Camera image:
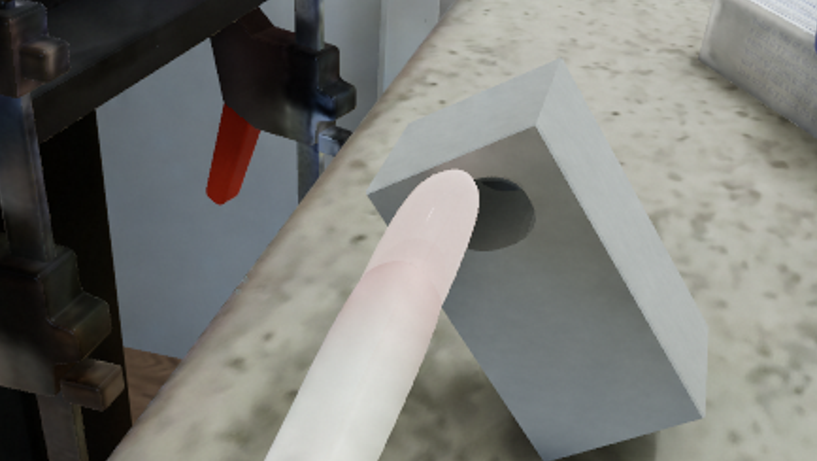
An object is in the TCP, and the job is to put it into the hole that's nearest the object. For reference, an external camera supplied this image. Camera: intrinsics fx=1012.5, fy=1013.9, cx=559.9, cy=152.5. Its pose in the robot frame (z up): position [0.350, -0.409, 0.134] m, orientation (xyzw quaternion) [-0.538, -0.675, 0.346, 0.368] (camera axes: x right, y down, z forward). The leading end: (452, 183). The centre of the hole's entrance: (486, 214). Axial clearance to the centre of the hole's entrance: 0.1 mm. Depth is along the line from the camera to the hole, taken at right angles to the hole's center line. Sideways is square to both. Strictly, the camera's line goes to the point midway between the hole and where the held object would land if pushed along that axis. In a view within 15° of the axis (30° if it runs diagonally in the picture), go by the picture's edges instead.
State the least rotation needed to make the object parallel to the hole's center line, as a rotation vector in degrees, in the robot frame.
[0, -1, 0]

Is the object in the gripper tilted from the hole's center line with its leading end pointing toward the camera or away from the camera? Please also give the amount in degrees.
1° toward

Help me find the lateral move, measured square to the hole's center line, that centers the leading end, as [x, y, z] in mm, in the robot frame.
[0.0, 5.6, -4.5]

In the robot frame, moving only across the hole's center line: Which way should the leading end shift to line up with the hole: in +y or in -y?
+y

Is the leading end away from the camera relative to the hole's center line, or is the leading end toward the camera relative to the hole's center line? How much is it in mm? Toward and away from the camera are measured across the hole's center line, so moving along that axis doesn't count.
2.8 mm toward

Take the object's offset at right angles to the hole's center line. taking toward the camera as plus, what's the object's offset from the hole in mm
+2.8 mm

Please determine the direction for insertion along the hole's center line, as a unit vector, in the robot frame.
[-1.00, 0.00, 0.00]

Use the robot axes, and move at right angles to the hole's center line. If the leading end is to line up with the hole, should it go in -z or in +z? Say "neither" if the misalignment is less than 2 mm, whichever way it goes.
-z
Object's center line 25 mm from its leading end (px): (405, 282)
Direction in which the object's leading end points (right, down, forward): [0.16, -0.49, 0.86]
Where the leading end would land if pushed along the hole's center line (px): (453, 183)
